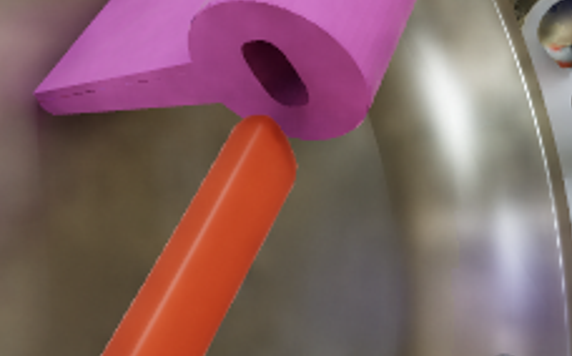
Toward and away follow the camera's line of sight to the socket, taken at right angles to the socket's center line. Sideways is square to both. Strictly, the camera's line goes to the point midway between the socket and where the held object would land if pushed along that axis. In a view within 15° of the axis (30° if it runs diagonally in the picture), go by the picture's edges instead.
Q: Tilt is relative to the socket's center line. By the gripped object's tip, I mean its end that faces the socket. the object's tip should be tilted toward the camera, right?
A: yes
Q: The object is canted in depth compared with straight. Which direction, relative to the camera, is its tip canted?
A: Away from the camera
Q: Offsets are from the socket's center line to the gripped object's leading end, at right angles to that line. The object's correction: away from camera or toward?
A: Toward the camera.
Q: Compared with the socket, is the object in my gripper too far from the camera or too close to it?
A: It's too far from the camera.
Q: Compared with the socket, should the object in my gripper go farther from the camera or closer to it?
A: It should go closer to the camera.
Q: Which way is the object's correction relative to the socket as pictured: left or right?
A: Left
